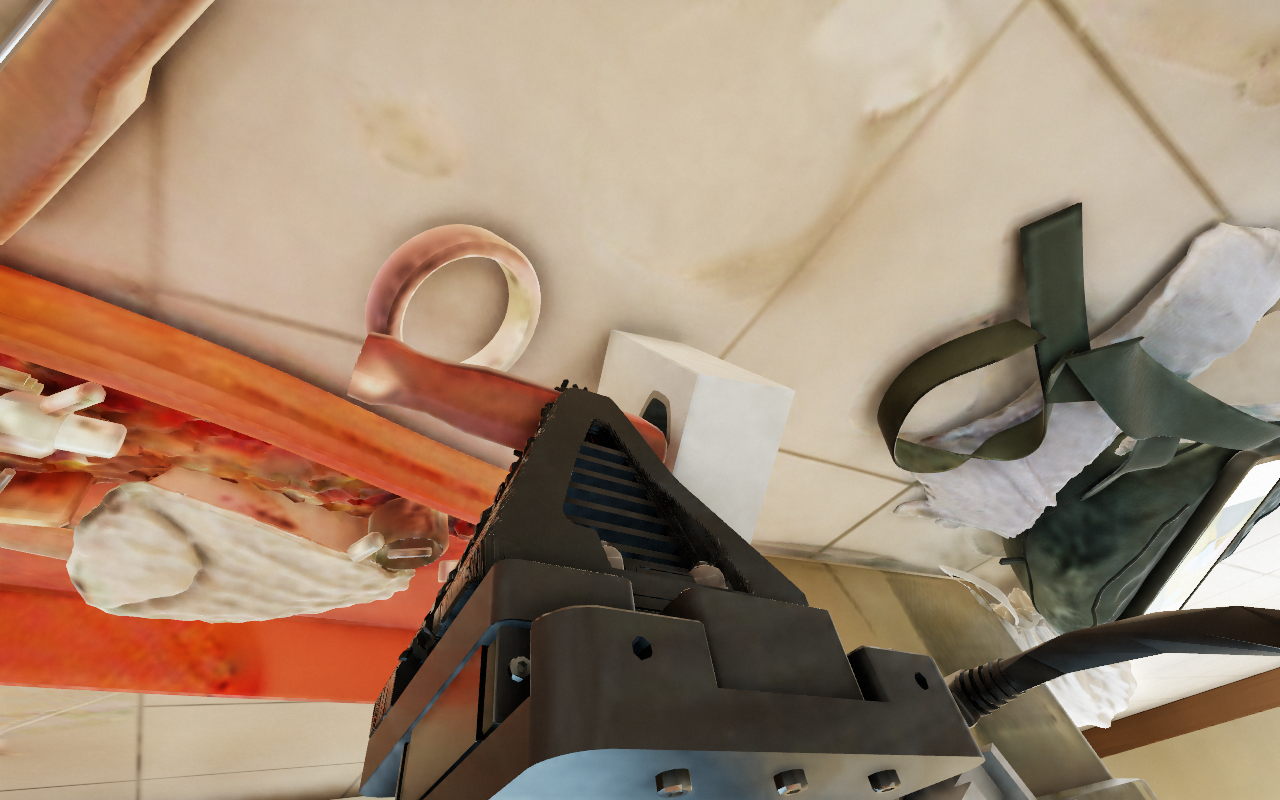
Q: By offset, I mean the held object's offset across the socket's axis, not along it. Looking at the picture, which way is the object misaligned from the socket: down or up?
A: Down
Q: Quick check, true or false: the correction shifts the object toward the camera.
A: False
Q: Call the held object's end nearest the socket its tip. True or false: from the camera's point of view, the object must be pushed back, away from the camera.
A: True
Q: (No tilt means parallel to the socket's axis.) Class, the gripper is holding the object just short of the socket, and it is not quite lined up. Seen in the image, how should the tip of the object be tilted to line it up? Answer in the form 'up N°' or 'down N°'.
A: up 10°
